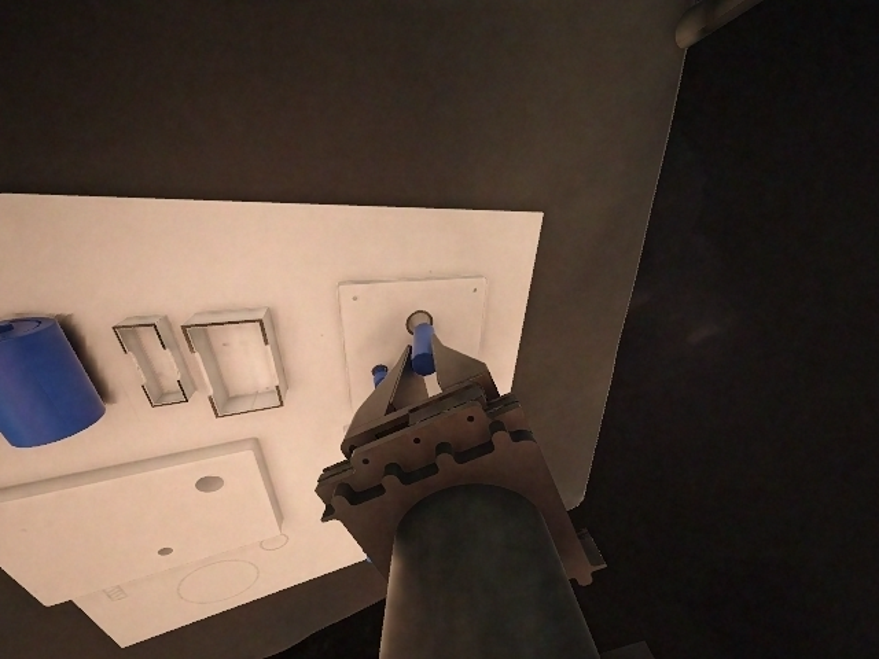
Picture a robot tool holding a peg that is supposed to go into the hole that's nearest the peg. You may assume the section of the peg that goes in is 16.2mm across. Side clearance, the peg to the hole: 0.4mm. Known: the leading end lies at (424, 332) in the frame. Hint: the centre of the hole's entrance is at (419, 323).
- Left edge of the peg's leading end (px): (413, 333)
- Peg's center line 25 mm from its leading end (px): (424, 346)
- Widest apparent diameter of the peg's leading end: 21 px
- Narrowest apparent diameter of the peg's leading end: 20 px
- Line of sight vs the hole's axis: 29°
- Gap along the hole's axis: 0.6 cm
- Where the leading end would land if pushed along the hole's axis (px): (422, 329)
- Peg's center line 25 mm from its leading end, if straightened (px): (435, 348)
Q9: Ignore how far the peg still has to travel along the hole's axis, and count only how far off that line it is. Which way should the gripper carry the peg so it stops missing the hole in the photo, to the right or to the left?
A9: It should carry it to the left.
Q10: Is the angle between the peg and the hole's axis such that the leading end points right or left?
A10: Right
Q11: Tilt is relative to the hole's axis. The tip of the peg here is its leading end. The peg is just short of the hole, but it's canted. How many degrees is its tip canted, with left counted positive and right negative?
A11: -16°
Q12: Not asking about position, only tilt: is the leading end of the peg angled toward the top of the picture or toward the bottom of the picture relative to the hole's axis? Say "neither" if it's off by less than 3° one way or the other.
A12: Down
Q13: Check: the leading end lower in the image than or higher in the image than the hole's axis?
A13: Lower
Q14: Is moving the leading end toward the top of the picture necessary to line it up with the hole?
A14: Yes
